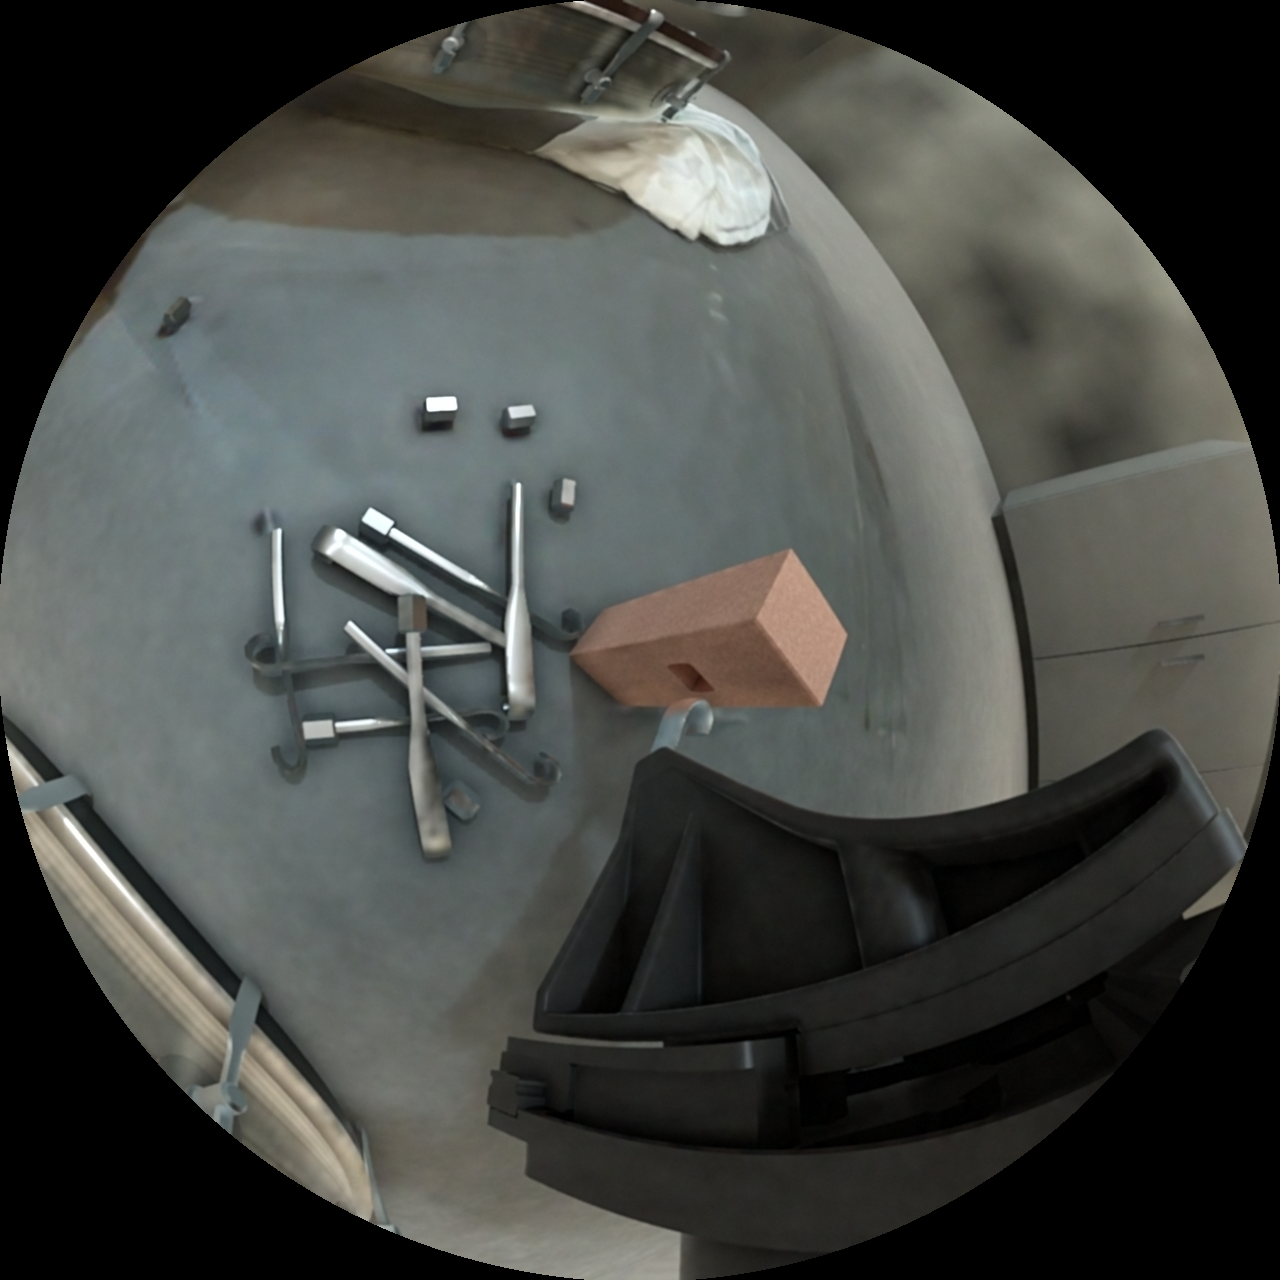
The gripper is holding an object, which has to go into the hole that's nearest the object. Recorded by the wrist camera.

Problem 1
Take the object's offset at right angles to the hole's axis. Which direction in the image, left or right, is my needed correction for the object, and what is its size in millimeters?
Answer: Left, 5 mm
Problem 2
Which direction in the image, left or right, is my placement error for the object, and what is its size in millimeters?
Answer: Right, 5 mm
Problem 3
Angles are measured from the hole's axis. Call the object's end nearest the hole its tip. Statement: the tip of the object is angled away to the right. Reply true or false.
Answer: false
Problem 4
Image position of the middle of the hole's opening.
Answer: (690, 678)
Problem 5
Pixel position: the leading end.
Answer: (696, 700)
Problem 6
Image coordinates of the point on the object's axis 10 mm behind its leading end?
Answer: (685, 728)
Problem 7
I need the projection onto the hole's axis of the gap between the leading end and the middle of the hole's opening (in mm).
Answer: 6
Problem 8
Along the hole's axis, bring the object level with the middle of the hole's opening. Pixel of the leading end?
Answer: (704, 685)
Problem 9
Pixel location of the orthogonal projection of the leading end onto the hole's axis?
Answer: (681, 693)
